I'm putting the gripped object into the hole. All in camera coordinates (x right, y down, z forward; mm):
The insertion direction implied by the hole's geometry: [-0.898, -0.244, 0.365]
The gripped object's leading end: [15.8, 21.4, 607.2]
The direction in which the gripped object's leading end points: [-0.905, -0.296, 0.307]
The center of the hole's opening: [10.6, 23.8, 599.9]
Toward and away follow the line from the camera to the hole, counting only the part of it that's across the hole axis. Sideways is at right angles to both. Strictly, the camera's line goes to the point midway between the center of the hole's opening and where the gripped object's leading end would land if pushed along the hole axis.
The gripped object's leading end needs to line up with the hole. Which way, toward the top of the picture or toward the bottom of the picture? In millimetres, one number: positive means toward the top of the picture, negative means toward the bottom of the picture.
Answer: -4.0
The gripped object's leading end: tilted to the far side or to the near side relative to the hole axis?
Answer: Near side
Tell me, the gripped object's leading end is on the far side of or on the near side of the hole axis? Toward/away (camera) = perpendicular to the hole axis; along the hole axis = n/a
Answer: Far side
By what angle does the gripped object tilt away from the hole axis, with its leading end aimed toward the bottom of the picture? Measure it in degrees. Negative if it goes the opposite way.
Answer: -3
